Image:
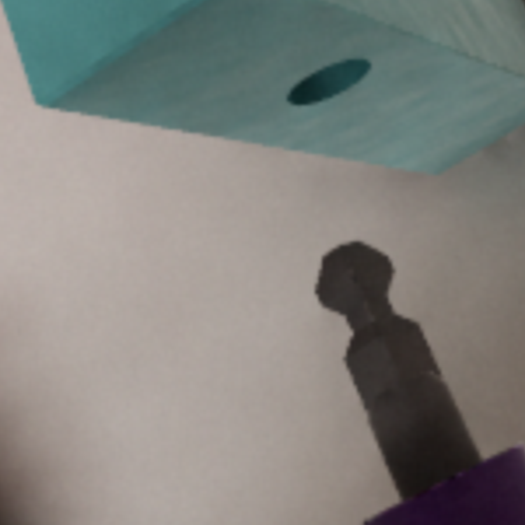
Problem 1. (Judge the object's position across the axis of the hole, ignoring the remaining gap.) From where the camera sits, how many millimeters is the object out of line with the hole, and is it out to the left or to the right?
6 mm, to the left
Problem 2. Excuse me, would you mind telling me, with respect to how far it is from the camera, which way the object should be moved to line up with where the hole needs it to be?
Farther from the camera
